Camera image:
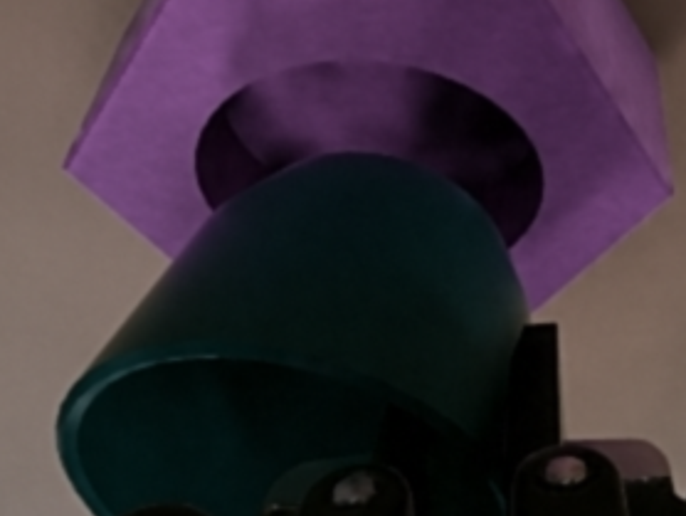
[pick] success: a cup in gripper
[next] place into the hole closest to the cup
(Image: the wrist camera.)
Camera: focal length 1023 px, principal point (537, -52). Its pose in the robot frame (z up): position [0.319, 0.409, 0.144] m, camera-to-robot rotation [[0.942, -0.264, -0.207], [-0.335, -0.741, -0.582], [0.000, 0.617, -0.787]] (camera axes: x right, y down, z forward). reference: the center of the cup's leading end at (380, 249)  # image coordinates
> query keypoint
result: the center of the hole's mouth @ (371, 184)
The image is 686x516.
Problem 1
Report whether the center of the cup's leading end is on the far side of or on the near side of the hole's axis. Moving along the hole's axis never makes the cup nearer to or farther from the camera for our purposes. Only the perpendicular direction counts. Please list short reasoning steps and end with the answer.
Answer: Leading end at (380, 249), hole at (371, 184)
Gap along the axis ≈ 5.8 mm
Pushed straight in, it lands at (384, 220)
Its miss has a component of 34.7 px to the far side
Scale that way ≈ 3.67 px/mm
Offset = 34.7 / 3.67 = 9.5 mm
=> far side
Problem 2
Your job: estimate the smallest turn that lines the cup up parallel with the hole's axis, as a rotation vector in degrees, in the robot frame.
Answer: [9, 6, 0]
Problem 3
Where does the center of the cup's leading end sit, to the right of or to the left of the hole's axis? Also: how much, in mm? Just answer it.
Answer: 3.1 mm right
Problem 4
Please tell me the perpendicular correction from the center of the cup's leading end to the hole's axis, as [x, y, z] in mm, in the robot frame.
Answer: [2.1, 9.7, 0.0]
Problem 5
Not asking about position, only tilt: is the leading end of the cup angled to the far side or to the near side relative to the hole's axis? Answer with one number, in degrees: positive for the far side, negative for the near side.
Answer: 5
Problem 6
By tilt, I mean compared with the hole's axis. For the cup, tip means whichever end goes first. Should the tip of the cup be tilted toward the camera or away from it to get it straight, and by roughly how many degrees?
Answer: Toward the camera, 5°
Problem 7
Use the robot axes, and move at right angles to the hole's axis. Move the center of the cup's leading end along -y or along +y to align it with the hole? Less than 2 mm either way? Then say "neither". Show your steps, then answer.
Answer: Move right ≈ -3.1 mm, along [0.86, -0.51, 0.00]
Move to the far side ≈ -9.4 mm, along [-0.51, -0.86, 0.00]
y: -3.1 × -0.51 + -9.4 × -0.86 = 9.7 mm
=> +y
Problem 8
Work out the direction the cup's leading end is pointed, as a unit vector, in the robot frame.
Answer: [0.10, -0.15, -0.98]
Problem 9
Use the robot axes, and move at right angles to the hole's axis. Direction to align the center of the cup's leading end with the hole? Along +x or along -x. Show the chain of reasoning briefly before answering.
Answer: Move right ≈ -3.1 mm, along [0.86, -0.51, 0.00]
Move to the far side ≈ -9.4 mm, along [-0.51, -0.86, 0.00]
x: -3.1 × 0.86 + -9.4 × -0.51 = 2.1 mm
=> +x
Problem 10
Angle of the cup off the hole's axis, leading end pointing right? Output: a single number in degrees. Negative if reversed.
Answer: 9
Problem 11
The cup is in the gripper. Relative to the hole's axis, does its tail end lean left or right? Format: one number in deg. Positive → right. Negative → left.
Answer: -9
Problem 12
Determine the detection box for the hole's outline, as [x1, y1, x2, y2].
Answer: [194, 61, 542, 284]
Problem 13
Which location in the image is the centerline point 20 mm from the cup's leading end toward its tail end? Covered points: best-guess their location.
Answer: (344, 349)
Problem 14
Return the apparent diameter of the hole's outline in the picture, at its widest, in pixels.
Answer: 349
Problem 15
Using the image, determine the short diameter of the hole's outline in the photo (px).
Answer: 223
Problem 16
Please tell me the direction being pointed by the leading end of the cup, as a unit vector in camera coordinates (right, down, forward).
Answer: [0.14, -0.52, 0.84]
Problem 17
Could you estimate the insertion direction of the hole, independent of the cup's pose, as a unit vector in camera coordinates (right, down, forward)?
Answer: [0.00, -0.62, 0.79]
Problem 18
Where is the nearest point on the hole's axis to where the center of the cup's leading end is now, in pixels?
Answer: (366, 212)
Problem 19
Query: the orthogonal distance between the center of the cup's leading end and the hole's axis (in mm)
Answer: 9.9
